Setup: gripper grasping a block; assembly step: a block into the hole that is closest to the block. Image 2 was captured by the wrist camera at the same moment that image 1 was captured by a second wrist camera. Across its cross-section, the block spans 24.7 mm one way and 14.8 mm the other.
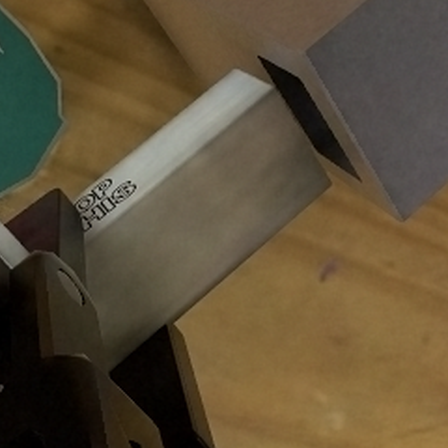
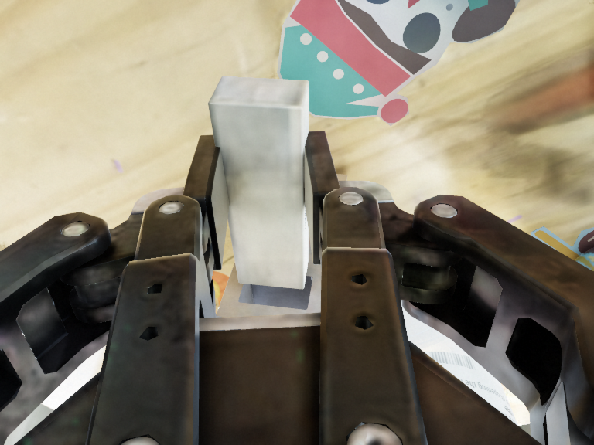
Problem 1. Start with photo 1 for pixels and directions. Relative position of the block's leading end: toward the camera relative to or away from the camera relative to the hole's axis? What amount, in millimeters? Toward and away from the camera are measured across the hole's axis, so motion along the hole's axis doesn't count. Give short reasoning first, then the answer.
Photo 1: leading end at (285, 125), hole at (309, 118)
Photo 2: leading end at (274, 271), hole at (276, 289)
Let g be the gap along the axis, d the offset away from photo 1's camera, and s the offset downward in photo 1
s ≈ -1.9 mm
In photo 1 it looks 4.3 mm out along the axis: 0.98 g + 0.22 d = 4.3
In photo 2 it looks 6.7 mm out along the axis: 0.63 g + 0.73 d - 0.25 s = 6.7
Solving: g = 3.1 mm, d = 5.9 mm
Answer: away, 5.9 mm

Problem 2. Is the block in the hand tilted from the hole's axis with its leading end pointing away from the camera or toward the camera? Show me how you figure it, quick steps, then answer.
If it were straight, the block would be seen about 79° from end-on
It's seen about 76° from end-on
Its tail end leans 79 - 76 = 3° toward the camera, so its leading end points away from the camera
Answer: away

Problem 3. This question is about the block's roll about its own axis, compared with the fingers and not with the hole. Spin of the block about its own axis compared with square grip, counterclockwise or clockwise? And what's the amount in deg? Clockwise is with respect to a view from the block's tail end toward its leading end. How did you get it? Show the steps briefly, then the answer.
Across its leading end, its midline runs from (254, 75) to (313, 171)
Square in the fingers, that would run from (248, 73) to (319, 175)
So it's rolled about 11° clockwise
Answer: clockwise, 11°

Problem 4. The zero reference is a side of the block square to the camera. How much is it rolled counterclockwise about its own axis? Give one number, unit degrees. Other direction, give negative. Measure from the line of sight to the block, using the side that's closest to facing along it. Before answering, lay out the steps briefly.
Across its leading end, its midline runs from (254, 75) to (313, 171)
Square to the camera, that would run from (242, 75) to (328, 176)
So it's rolled about 33° clockwise
Answer: -33
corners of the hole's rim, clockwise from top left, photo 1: (255, 53), (299, 78), (363, 183), (317, 152)
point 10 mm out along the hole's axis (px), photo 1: (267, 154)
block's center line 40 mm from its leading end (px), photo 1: (116, 267)
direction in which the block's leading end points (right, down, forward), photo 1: [0.76, -0.63, 0.18]
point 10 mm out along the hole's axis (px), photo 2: (274, 271)
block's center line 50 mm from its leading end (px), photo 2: (265, 166)
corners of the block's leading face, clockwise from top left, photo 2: (246, 253), (308, 259), (304, 290), (238, 283)
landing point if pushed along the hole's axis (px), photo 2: (274, 276)
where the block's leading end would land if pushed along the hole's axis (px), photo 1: (297, 115)

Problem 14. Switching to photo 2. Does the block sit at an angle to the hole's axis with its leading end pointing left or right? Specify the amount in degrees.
left, 1°

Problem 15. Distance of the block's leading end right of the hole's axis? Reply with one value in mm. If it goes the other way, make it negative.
-0.1

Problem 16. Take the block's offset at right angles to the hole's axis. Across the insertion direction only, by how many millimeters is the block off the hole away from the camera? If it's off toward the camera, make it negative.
+6.1 mm
